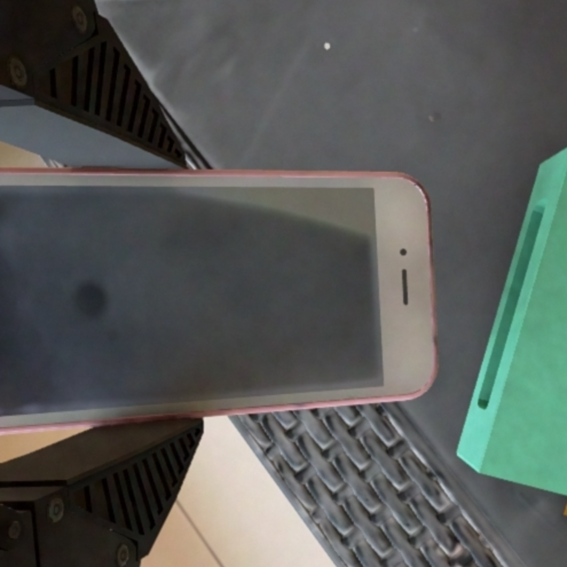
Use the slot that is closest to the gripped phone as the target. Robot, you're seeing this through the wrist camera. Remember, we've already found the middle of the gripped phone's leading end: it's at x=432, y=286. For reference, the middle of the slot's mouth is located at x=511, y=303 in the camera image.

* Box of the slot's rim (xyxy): [476, 196, 548, 410]
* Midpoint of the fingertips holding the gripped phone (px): x=160, y=296
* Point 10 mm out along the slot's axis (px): x=482, y=294
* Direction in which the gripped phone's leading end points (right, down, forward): [0.96, -0.06, 0.29]
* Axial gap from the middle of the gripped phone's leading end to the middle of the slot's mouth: 26.4 mm
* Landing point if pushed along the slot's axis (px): x=509, y=310
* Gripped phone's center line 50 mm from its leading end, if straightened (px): x=274, y=236
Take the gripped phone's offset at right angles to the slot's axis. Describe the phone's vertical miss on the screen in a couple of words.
Too far down
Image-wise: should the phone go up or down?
Up
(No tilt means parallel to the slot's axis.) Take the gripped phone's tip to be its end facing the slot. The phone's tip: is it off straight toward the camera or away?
Away, by 7°.
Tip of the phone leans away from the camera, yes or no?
Yes
